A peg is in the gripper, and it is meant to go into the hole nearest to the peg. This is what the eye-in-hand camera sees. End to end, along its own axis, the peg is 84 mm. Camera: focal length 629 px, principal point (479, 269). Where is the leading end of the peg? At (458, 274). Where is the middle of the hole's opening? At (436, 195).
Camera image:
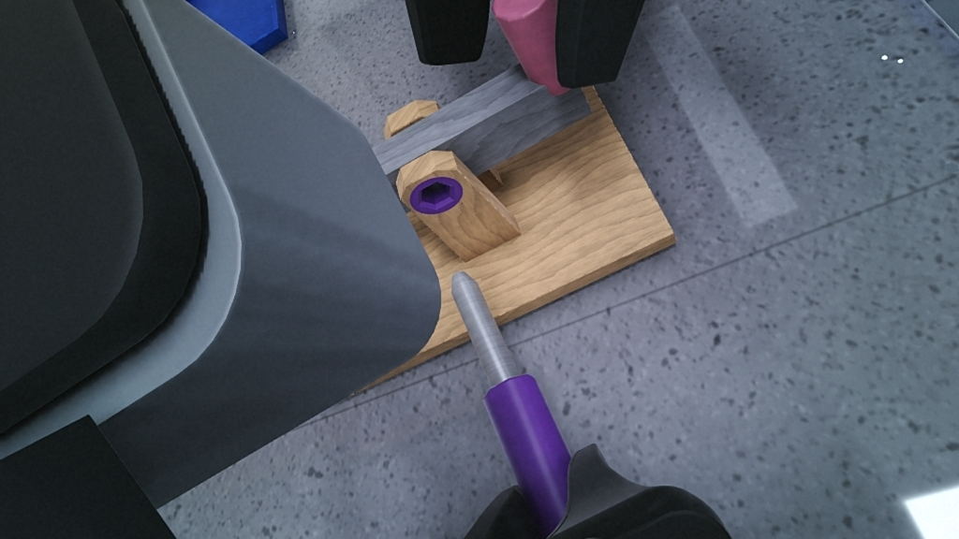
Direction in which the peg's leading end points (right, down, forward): [-0.38, -0.81, 0.46]
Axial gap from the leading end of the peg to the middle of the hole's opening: 30.6 mm
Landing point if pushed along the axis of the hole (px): (435, 196)
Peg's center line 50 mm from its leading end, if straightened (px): (506, 440)
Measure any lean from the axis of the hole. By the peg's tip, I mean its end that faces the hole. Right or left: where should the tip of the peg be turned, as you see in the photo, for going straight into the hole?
right
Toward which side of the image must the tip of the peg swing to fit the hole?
Right
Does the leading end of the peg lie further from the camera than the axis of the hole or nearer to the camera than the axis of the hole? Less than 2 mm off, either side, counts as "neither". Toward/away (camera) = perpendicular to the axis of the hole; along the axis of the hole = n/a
neither
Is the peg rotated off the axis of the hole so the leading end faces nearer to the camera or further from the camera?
Nearer
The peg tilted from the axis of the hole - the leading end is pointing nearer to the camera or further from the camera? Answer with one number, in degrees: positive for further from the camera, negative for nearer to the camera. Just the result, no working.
-5.5
